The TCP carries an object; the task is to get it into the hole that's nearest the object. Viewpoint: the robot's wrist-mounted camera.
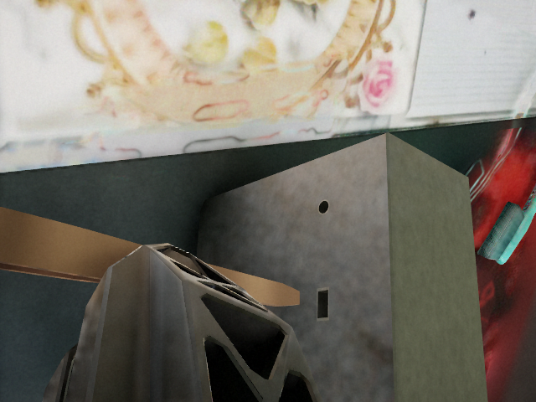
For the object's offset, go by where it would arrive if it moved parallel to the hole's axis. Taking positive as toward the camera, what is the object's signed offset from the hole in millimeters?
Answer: +2.9 mm
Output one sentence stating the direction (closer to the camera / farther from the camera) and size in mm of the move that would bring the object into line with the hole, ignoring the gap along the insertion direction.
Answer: Move it 2.9 mm farther from the camera.
